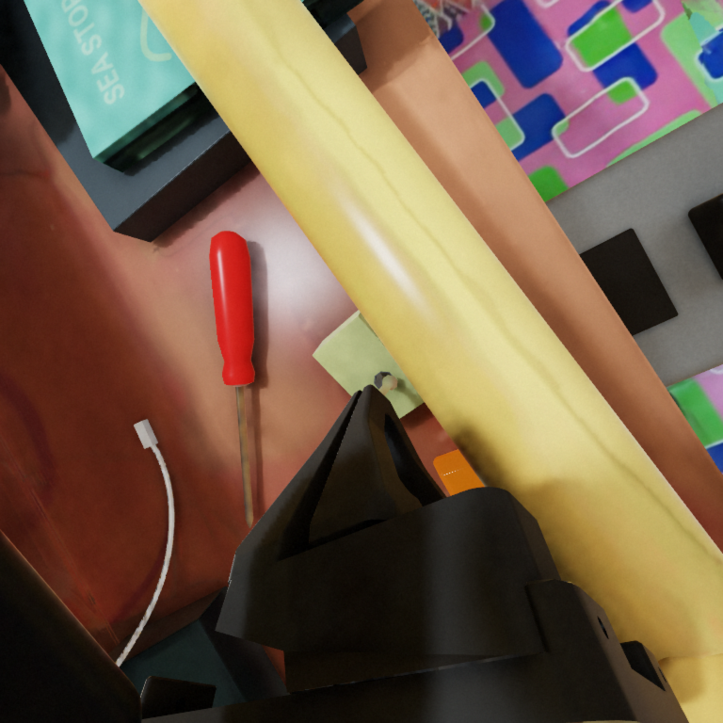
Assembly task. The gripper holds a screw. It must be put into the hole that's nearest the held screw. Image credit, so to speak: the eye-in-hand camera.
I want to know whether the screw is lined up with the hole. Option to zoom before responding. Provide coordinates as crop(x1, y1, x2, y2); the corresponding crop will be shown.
crop(350, 340, 450, 440)
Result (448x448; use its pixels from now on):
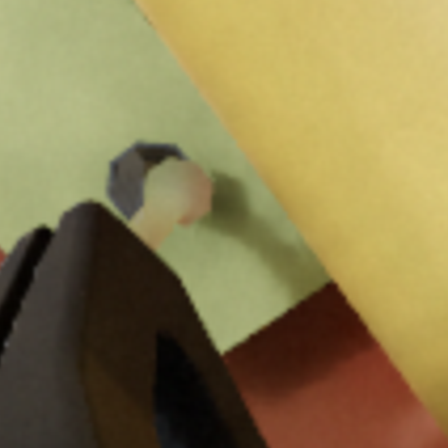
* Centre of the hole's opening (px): [153, 184]
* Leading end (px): [180, 188]
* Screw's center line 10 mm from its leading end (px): [158, 216]
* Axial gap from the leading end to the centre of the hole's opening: 3 mm
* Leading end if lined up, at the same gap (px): [151, 197]
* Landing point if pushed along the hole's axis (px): [182, 175]
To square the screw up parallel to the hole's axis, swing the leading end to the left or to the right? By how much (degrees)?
Left, 11.0°
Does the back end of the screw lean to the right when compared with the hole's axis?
No
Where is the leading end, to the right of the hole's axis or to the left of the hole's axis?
Right
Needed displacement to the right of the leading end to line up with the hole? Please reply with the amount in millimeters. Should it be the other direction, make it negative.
-3
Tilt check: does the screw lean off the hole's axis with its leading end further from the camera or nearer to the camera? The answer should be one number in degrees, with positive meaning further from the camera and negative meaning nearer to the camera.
7.1
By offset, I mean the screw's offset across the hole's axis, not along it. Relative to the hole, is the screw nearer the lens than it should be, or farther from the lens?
Nearer
